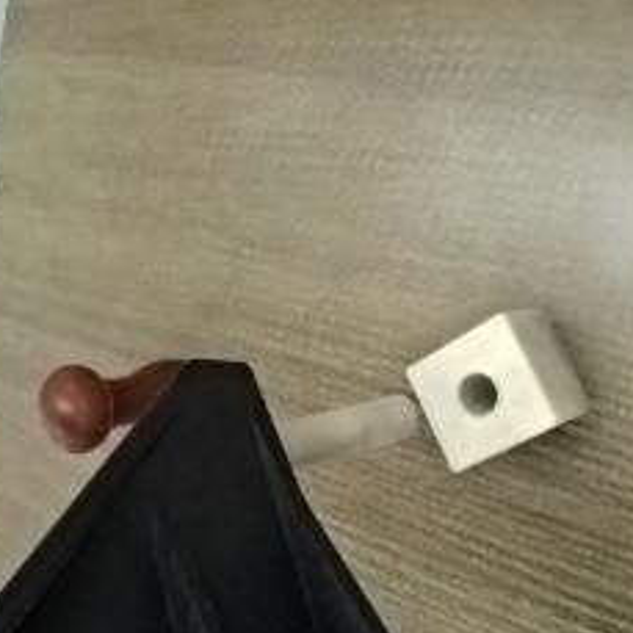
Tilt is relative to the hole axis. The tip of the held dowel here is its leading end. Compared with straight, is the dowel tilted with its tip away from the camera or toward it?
It's tilted with its tip toward the camera.
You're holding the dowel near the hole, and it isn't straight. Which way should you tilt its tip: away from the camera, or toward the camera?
away
